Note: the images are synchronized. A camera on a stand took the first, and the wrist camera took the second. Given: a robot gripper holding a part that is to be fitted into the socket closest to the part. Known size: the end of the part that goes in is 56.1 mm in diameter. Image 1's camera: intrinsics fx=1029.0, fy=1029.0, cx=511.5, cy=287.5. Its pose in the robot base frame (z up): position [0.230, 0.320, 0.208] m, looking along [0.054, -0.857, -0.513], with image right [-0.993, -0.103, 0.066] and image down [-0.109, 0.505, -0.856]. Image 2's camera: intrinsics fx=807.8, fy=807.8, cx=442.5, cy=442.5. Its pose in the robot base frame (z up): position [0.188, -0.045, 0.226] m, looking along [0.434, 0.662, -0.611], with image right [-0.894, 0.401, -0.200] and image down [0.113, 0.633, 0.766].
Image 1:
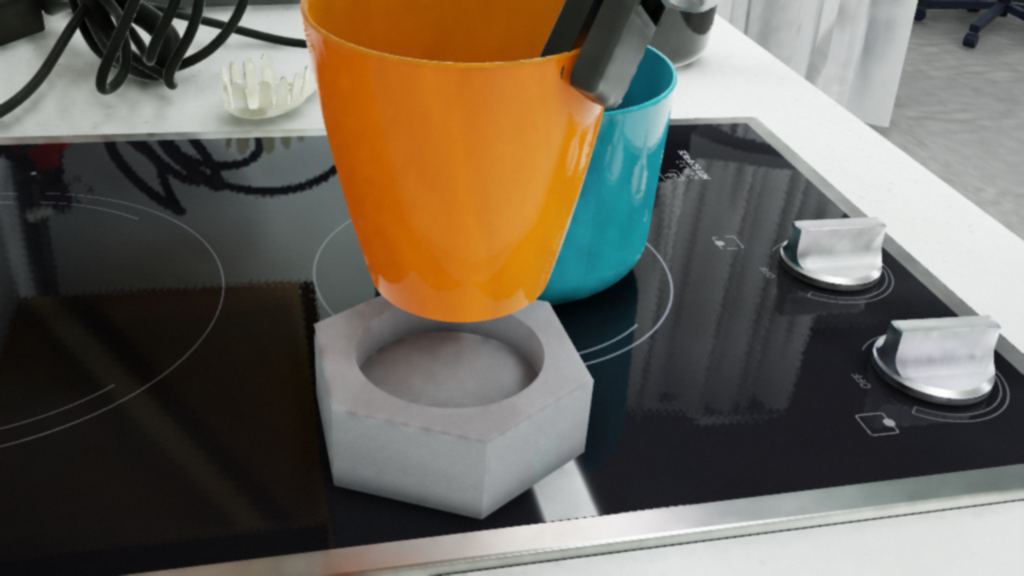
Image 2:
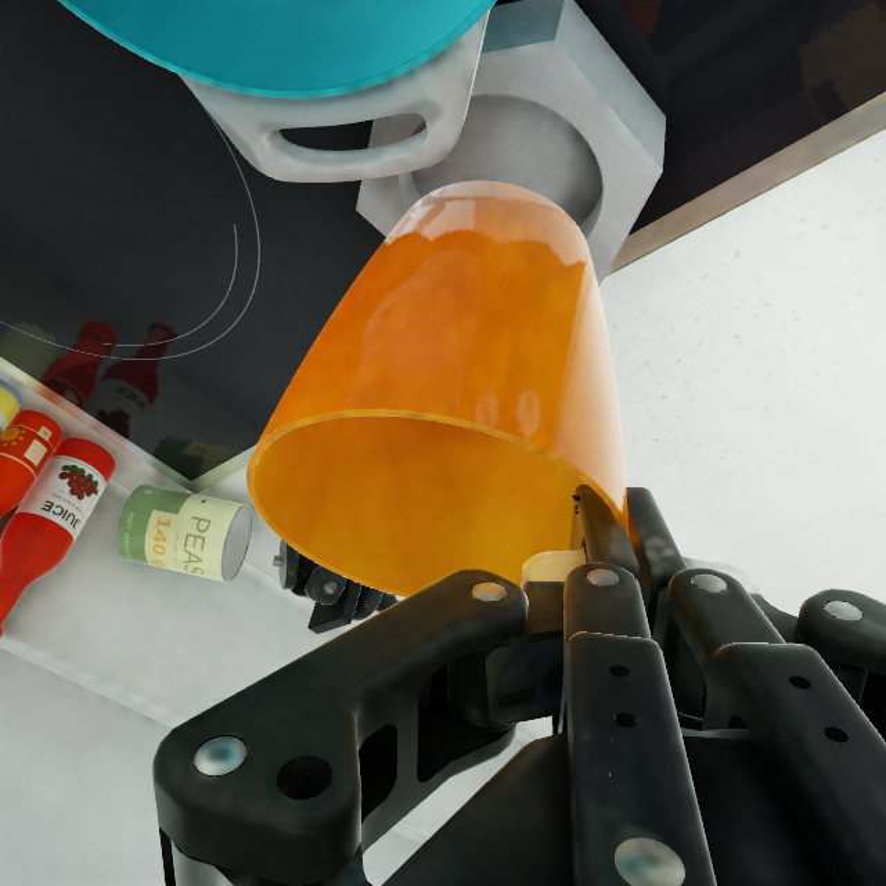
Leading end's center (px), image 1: (460, 271)
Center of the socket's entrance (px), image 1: (450, 349)
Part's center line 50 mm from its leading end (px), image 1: (461, 110)
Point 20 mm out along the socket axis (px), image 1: (452, 293)
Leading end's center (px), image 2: (492, 260)
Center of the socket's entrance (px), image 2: (499, 192)
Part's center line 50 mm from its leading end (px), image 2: (456, 415)
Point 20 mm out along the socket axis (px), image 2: (487, 236)
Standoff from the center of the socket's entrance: 0.0285 m
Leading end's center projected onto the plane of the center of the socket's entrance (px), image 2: (508, 196)
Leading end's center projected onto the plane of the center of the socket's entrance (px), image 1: (456, 353)
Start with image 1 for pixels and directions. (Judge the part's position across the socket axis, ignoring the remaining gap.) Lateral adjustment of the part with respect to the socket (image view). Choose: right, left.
Left
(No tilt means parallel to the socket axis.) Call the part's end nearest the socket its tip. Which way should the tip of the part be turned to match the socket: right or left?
Left
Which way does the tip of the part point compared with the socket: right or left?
Right
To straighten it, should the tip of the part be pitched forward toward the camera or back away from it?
The tip should be pitched forward toward the camera.
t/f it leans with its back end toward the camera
true
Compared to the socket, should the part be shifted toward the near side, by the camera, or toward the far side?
Toward the far side, 2.0 mm.
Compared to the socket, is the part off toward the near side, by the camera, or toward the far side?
Toward the near side, 2.0 mm.
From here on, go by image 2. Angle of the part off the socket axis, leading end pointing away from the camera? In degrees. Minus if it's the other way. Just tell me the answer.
-4
